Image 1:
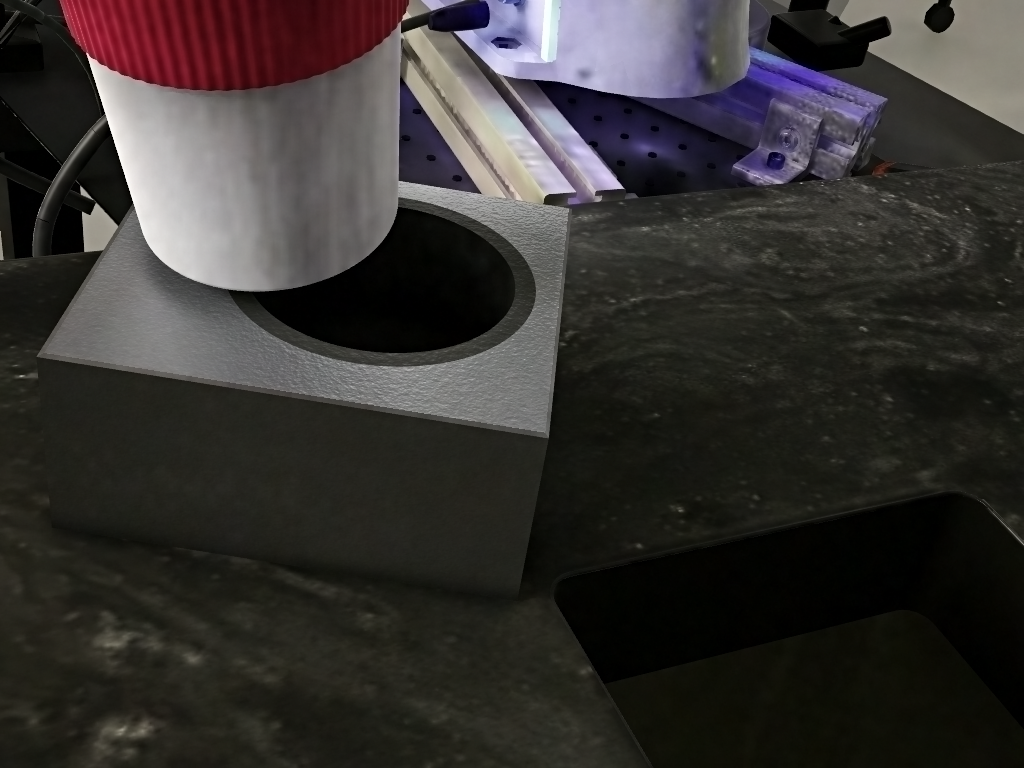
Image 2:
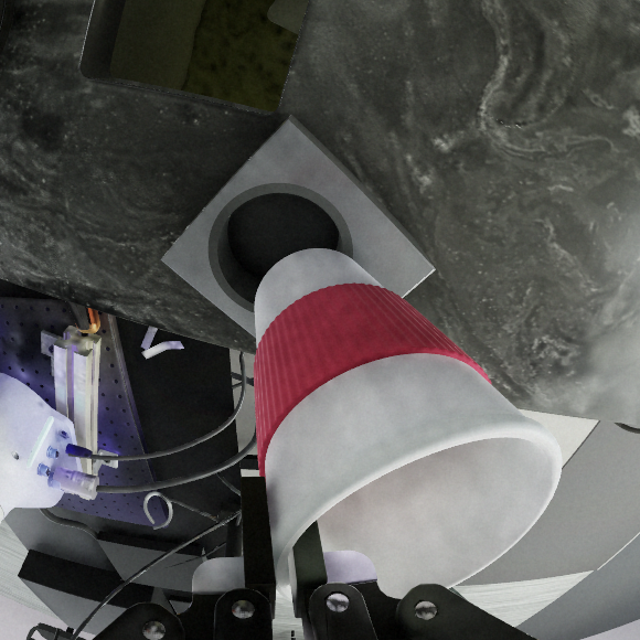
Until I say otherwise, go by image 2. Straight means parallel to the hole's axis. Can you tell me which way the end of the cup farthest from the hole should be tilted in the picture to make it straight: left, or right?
Left
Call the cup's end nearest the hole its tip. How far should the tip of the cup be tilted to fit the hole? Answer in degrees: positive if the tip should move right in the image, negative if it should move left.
+10.8°
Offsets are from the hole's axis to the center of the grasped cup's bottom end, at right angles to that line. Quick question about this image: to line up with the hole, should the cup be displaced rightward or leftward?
It should be displaced leftward.
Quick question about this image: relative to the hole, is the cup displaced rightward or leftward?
It's displaced rightward.
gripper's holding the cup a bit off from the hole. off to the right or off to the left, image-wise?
to the right
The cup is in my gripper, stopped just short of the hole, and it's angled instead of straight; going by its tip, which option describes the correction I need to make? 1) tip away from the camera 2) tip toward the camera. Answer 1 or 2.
2
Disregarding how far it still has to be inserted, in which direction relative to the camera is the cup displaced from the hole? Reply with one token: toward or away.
away
